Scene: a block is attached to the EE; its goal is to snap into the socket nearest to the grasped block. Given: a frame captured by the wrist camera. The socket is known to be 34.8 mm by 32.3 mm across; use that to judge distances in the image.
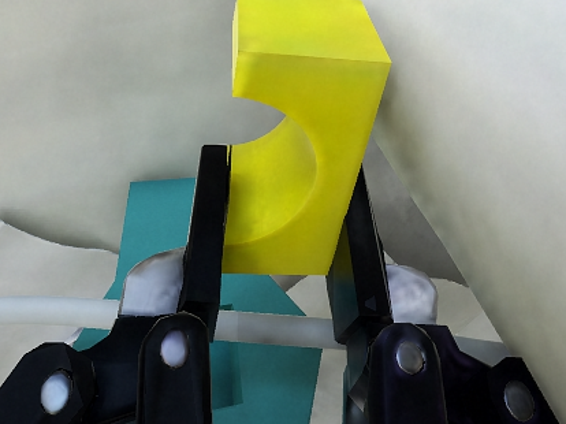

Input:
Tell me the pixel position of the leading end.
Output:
(270, 219)

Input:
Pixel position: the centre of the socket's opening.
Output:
(197, 356)

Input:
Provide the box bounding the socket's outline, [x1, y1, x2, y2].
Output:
[151, 304, 242, 422]

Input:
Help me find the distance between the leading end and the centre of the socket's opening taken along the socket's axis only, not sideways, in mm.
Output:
82.1 mm

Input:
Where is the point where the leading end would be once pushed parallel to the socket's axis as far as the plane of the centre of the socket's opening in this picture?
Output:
(237, 381)

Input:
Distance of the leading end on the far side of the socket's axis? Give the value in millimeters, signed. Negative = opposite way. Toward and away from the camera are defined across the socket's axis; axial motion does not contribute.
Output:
-5.7

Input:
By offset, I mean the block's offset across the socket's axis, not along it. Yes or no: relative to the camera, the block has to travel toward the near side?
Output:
No

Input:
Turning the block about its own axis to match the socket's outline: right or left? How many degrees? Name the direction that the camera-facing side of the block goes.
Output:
right, 10.6°

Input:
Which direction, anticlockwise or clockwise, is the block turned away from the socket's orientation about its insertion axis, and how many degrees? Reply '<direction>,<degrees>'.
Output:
clockwise,10.6

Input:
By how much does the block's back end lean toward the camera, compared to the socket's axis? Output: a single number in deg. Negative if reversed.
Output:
-0.2

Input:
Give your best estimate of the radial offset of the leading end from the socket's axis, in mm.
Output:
16.6 mm
